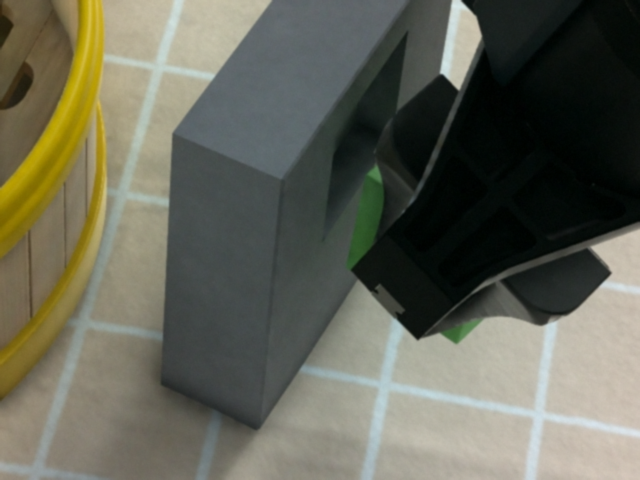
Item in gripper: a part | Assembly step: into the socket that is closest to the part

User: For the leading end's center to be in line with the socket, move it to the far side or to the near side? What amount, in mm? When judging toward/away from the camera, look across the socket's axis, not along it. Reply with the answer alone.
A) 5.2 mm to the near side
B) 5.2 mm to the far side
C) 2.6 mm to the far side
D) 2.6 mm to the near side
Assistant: A

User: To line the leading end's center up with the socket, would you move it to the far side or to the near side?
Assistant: near side

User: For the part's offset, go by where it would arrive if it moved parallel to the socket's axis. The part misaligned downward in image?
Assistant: Yes

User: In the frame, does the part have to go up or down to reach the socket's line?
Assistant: It has to go up in the frame.

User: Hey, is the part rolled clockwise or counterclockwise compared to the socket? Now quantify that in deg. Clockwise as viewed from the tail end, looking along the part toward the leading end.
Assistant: clockwise, 2.3°

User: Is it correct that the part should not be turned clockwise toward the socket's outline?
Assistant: Yes

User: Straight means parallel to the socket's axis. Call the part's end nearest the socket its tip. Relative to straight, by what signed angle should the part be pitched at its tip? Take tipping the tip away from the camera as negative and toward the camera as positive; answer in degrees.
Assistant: +6.9°

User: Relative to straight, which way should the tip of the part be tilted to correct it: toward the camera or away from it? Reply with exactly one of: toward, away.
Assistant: toward
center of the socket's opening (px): (364, 136)
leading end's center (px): (397, 183)
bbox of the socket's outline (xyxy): [321, 28, 408, 243]
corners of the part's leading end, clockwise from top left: (363, 174), (451, 98), (429, 192), (344, 268)
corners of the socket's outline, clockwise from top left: (408, 28), (392, 137), (321, 243), (335, 135)
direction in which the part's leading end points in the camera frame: [-0.78, -0.54, 0.34]
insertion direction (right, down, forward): [-0.89, -0.39, 0.23]
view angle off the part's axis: 71.2°

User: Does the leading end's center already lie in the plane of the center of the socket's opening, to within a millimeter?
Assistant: no
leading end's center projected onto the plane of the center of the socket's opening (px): (357, 166)
